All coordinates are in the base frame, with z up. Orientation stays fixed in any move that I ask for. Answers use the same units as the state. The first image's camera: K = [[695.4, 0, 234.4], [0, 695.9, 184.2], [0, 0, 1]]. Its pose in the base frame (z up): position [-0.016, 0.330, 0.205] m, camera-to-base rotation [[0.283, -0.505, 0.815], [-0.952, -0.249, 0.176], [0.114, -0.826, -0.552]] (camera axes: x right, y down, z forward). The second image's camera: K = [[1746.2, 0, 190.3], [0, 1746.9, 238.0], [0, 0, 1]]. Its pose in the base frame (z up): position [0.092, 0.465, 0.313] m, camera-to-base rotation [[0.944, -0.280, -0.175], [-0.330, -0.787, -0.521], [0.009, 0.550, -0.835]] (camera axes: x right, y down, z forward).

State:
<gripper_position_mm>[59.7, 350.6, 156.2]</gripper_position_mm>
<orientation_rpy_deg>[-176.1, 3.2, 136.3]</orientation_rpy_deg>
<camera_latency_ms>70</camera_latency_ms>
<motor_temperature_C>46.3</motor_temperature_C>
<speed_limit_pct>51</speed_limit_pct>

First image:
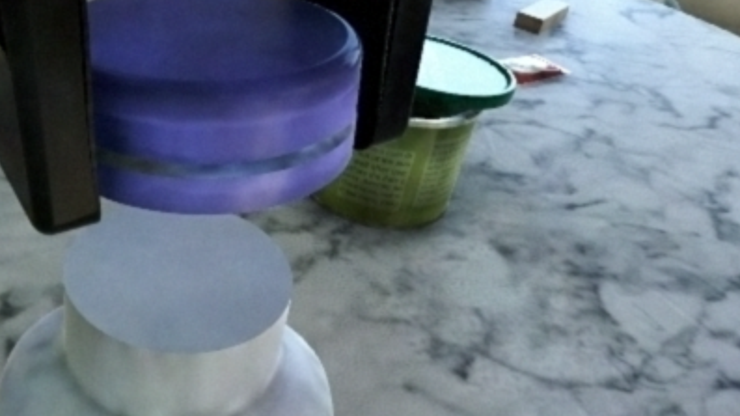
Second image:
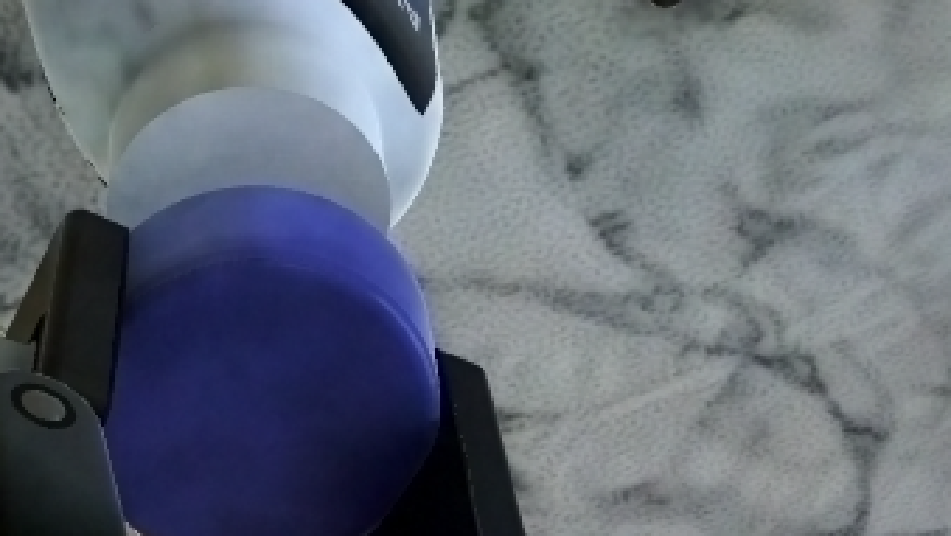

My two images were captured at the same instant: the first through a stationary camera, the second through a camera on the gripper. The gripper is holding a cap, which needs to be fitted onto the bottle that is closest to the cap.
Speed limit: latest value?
51%

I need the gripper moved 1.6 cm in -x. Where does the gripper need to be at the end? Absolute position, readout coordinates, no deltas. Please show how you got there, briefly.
Now at [59.7, 350.6, 156.2]
Move by [-16.0, 0.0, 0.0]
x: 59.7 - 16.0 = 43.7
y: 350.6 + 0.0 = 350.6
z: 156.2 + 0.0 = 156.2
=> [43.7, 350.6, 156.2]

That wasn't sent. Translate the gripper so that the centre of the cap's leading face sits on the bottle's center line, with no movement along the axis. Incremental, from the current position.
[0.9, 1.6, 0.0]
